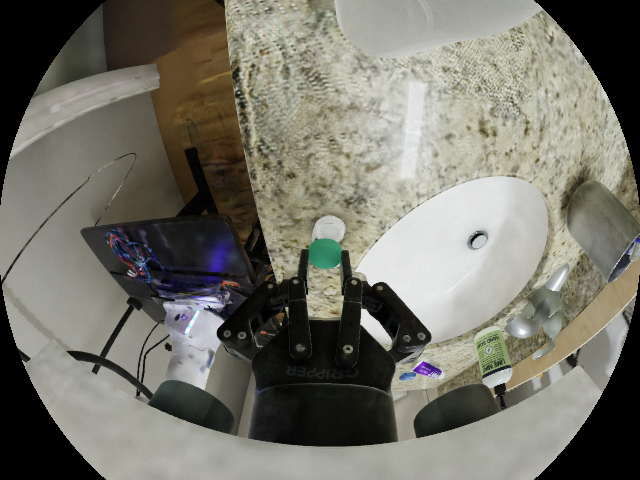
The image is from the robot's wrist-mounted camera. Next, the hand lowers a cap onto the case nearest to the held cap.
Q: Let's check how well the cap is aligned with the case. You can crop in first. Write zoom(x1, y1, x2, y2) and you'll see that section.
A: zoom(290, 180, 390, 280)
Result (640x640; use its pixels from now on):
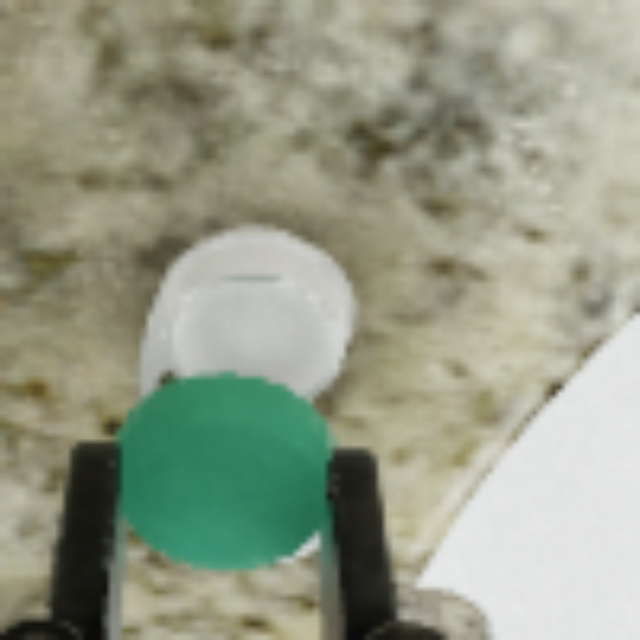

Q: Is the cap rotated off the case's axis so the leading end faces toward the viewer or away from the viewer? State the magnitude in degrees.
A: Away, 1°

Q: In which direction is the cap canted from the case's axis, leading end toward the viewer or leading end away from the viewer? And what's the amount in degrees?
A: Away, 1°

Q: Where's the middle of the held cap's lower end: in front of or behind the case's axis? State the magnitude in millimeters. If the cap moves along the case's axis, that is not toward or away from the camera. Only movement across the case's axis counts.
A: Behind, 7.0 mm

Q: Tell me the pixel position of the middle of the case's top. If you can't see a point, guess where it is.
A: (253, 346)

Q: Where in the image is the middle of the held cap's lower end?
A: (227, 457)

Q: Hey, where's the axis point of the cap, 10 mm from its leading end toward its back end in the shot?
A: (222, 506)

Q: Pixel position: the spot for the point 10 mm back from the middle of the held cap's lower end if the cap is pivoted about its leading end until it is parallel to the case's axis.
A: (221, 507)

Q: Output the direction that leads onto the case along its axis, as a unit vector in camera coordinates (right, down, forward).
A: [0.10, -0.66, 0.75]

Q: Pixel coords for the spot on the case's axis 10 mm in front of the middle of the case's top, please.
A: (248, 391)

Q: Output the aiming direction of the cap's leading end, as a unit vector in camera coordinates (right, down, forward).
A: [0.08, -0.64, 0.76]

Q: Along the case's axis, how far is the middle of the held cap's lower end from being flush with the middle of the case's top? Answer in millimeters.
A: 16.7 mm

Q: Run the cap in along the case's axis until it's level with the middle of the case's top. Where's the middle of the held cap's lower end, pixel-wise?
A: (236, 380)
